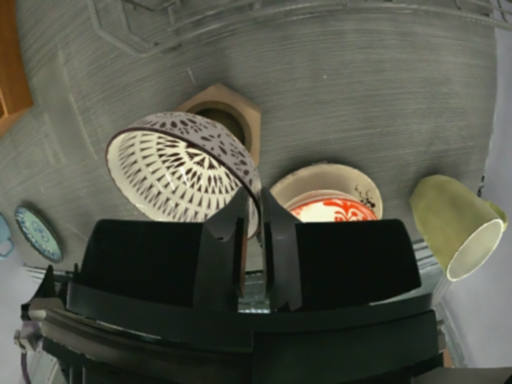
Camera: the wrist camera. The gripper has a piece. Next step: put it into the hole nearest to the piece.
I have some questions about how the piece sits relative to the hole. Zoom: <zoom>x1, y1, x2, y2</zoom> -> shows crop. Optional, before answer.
<zoom>110, 80, 280, 250</zoom>
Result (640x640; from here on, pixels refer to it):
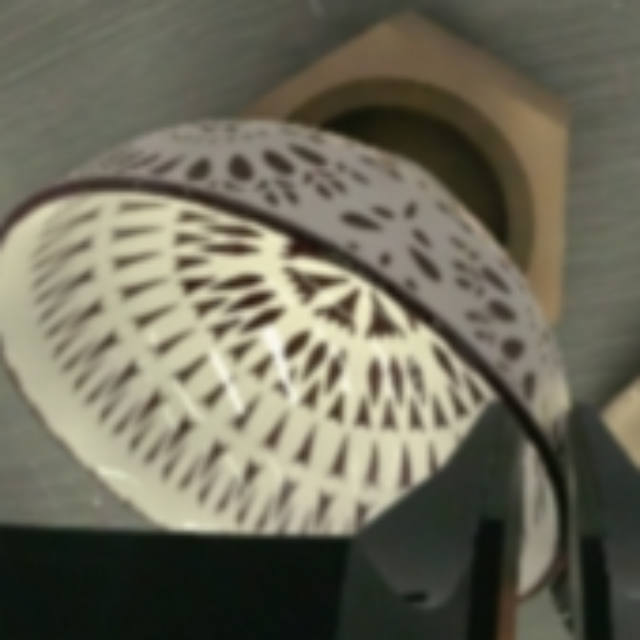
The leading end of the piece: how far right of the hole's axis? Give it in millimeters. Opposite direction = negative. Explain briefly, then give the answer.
Leading end at [376, 235], hole at [387, 223]
Gap along the axis ≈ 10.0 mm
Pushed straight in, it lands at [386, 220]
Its miss has a component of 0.9 px left
Scale that way ≈ 4.3 px/mm
Offset = 0.9 / 4.3 = 0.2 mm
=> -0.2
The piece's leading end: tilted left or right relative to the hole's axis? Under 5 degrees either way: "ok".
right
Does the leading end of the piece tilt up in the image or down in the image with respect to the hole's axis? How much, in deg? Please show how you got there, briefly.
Leading end at [376, 235]
50 mm back along its center line: [271, 409]
If it were straight, that would be at [310, 336]
The difference has a component of 86.1 px down in the image
At about 5.21 px/mm, that's 86.1 / 5.21 = 16.5 mm
Its tail end leans asin(16.5 / 50) = 19° that way, so its leading end points up in the image
=> up, 19 degrees
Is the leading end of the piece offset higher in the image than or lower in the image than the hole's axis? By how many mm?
higher, 0.6 mm
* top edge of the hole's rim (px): [379, 104]
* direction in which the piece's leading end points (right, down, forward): [0.26, -0.76, 0.60]
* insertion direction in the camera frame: [0.04, -0.52, 0.85]
